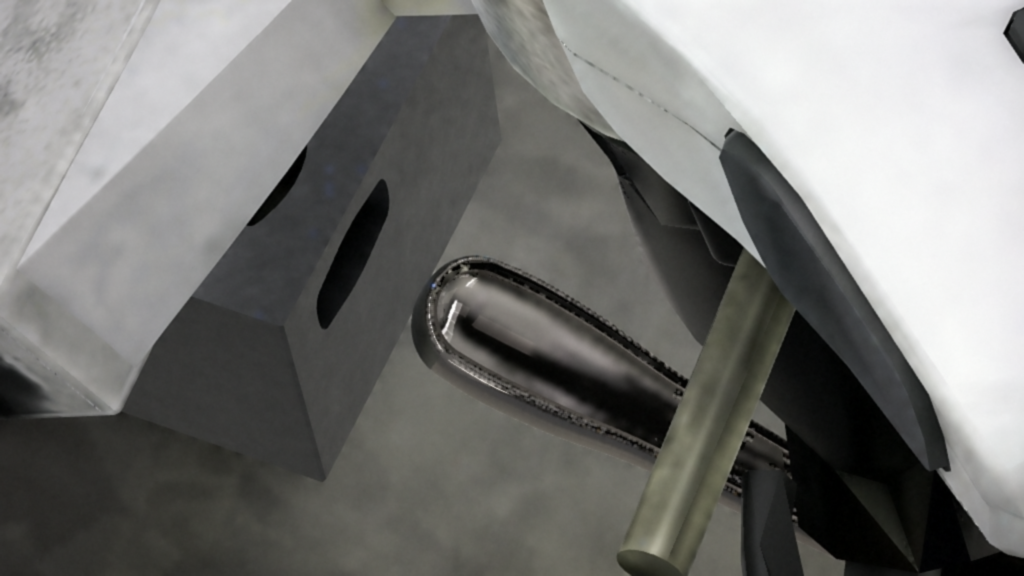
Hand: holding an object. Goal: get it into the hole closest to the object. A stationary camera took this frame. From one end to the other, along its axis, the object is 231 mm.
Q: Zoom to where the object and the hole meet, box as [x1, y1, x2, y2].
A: [270, 10, 750, 490]
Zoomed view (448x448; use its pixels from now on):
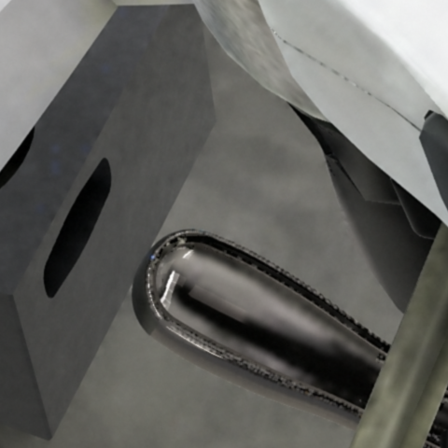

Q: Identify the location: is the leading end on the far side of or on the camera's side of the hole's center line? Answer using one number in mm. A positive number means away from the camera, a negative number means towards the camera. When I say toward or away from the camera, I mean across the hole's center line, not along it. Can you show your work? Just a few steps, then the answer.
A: Leading end at (140, 262), hole at (78, 227)
Gap along the axis ≈ 12.2 mm
Pushed straight in, it lands at (69, 239)
Its miss has a component of 4.0 px towards the camera
Scale that way ≈ 2.08 px/mm
Offset = 4.0 / 2.08 = 1.9 mm
Answer: -1.9

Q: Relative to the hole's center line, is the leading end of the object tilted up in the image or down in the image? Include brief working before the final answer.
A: Leading end at (140, 262)
30 mm back along its center line: (309, 354)
If it were straight, that would be at (318, 321)
The difference has a component of 34.2 px down in the image
At about 6.48 px/mm, that's 34.2 / 6.48 = 5.3 mm
Its rear end leans asin(5.3 / 30) = 10° that way, so its leading end points up in the image
Answer: Up

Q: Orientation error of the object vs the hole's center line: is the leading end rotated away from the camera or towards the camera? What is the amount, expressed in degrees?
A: 20 degrees towards

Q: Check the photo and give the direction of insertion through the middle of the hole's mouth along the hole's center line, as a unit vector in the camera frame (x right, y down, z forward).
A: [-0.91, -0.30, 0.27]

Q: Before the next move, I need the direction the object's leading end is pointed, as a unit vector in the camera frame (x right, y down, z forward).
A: [-0.88, -0.47, -0.08]

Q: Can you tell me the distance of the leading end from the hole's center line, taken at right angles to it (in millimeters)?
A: 2.9
